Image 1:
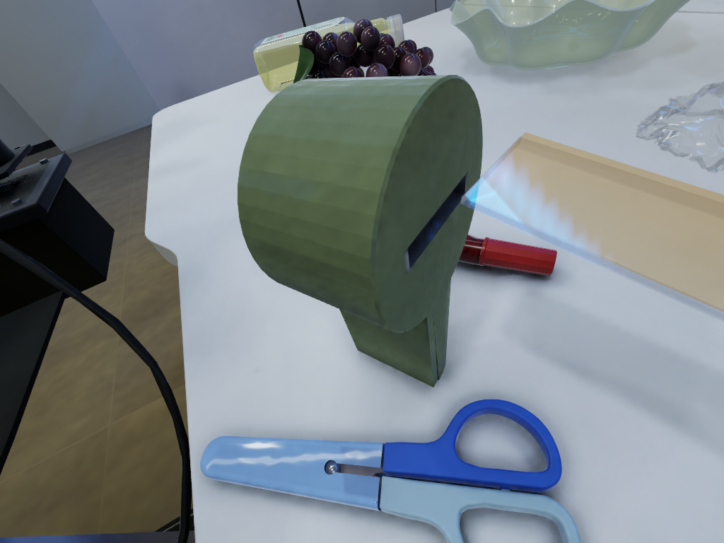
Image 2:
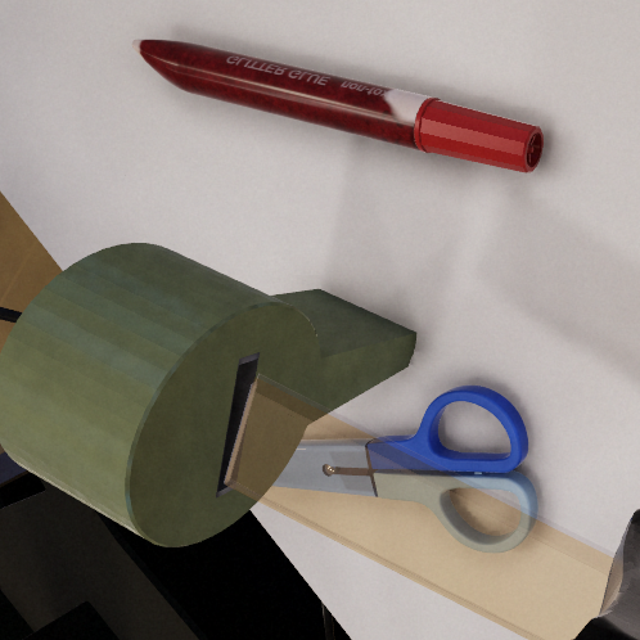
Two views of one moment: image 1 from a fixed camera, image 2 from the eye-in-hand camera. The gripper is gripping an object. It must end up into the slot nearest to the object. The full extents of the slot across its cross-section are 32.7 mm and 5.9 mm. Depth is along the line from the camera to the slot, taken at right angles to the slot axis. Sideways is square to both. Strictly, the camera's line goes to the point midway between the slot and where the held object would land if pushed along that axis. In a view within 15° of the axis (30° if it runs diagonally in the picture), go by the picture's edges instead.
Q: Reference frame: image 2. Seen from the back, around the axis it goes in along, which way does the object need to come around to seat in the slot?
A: Clockwise
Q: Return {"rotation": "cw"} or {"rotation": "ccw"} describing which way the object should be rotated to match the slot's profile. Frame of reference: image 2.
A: {"rotation": "cw"}
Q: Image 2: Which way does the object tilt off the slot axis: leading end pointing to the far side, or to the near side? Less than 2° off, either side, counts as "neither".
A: Near side
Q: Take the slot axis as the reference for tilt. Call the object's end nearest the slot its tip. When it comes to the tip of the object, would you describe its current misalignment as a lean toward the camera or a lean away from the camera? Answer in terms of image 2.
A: Toward
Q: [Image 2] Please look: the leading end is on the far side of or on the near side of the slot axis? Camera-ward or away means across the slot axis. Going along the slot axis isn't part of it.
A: Near side
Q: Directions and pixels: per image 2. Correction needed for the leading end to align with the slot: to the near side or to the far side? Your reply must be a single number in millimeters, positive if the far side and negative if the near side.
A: 13.4
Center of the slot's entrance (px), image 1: (440, 217)
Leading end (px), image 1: (494, 164)
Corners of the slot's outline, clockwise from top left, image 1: (465, 174), (464, 194), (409, 269), (407, 248)
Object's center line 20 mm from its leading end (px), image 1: (591, 201)
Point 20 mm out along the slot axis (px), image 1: (528, 236)
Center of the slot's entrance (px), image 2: (237, 426)
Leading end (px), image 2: (239, 430)
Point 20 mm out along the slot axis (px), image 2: (309, 463)
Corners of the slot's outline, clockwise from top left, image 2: (239, 365), (257, 358), (235, 482), (217, 492)
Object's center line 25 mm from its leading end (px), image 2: (347, 484)
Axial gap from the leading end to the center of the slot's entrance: 9.3 mm
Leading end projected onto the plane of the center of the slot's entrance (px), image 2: (205, 411)
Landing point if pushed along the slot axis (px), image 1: (453, 160)
